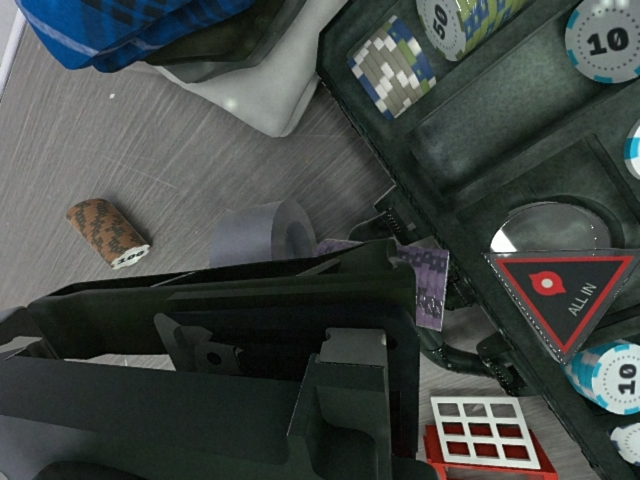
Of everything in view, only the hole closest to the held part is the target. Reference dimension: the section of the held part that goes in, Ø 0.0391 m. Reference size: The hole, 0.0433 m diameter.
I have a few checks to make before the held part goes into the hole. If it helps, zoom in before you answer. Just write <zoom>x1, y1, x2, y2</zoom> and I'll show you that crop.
<zoom>220, 120, 490, 390</zoom>
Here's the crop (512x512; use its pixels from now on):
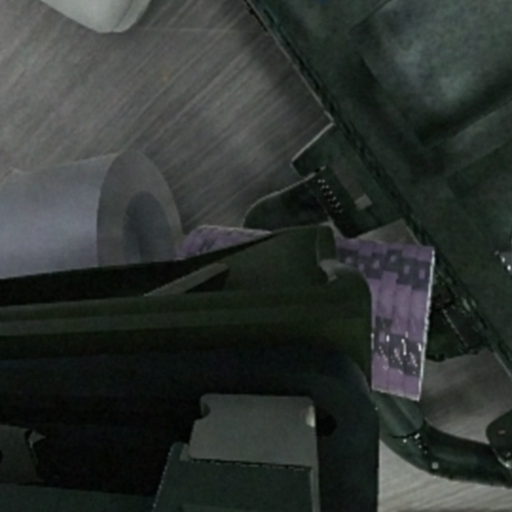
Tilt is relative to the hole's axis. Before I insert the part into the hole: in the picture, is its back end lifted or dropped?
Dropped
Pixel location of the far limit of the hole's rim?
[176, 256]
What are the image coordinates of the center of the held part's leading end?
[200, 283]
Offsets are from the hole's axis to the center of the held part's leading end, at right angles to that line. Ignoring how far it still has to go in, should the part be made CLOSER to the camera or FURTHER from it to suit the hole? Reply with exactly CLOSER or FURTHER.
CLOSER
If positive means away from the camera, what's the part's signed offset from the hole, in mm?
+9.2 mm
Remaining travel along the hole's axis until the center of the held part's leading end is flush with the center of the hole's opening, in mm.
11.8 mm
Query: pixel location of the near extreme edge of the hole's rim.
[123, 257]
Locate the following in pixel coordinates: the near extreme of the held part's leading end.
[168, 286]
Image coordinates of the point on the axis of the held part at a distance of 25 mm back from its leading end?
[272, 295]
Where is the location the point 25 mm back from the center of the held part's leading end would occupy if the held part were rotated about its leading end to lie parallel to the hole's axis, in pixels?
[275, 276]
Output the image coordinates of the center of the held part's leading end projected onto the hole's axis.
[188, 252]
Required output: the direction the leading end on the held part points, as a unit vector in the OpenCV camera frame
[-0.86, -0.08, 0.50]
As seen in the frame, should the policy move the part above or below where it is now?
Above
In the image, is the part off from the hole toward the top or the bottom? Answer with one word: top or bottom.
bottom
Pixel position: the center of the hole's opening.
[153, 257]
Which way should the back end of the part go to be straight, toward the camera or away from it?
Away from the camera, by 12°.
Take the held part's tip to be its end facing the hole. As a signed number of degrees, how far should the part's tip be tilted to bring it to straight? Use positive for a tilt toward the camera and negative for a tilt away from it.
+12°
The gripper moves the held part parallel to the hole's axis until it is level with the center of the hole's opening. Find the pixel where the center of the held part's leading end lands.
[167, 287]
